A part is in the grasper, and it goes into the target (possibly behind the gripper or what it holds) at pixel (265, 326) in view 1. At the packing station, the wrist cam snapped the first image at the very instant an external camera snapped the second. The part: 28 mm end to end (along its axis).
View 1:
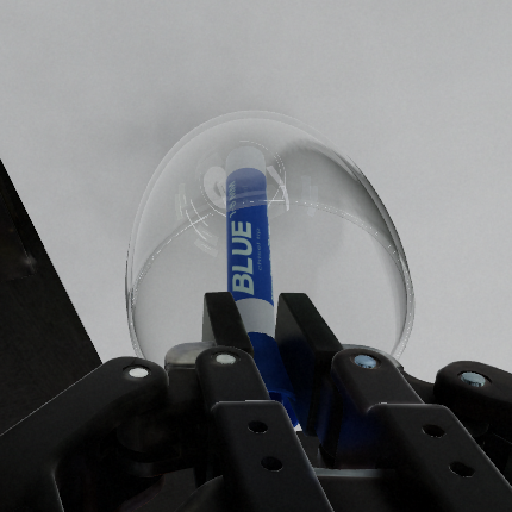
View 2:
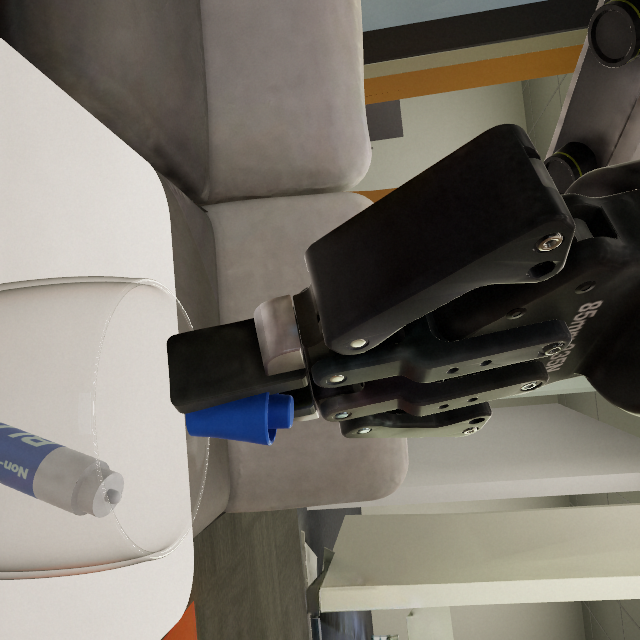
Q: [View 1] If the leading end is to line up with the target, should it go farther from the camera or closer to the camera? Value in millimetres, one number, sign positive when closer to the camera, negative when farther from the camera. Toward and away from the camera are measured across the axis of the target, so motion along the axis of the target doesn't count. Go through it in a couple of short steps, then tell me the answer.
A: View 1: leading end at (250, 352), target at (265, 326)
View 2: leading end at (194, 408), target at (164, 413)
Let g be the gap along the axis, d the offset away from view 1's camera, and s the offset to the right in view 1
s ≈ -5.2 mm
In view 1 it looks 6.7 mm out along the axis: 0.58 g + 0.81 d + 0.02 s = 6.7
In view 2 it looks 8.3 mm out along the axis: 0.92 g - 0.06 d + 0.39 s = 8.3
Solving: g = 11.2 mm, d = 0.3 mm
So: 0.3

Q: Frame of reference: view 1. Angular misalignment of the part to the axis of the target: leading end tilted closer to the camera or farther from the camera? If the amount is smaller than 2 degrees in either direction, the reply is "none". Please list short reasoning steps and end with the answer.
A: If it were straight, the part would be seen about 38° from end-on
It's seen about 44° from end-on
Its back end leans 44 - 38 = 6° farther from the camera, so its leading end points closer to the camera
So: closer

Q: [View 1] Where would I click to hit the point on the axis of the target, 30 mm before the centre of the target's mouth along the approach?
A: (276, 395)

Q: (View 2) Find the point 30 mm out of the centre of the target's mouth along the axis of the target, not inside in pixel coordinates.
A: (262, 404)

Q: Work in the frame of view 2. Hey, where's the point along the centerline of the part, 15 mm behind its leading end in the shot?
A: (245, 410)

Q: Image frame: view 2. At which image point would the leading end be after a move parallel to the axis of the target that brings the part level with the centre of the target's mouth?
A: (157, 411)

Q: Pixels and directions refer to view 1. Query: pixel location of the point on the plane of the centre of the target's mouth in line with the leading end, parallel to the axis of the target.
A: (247, 329)
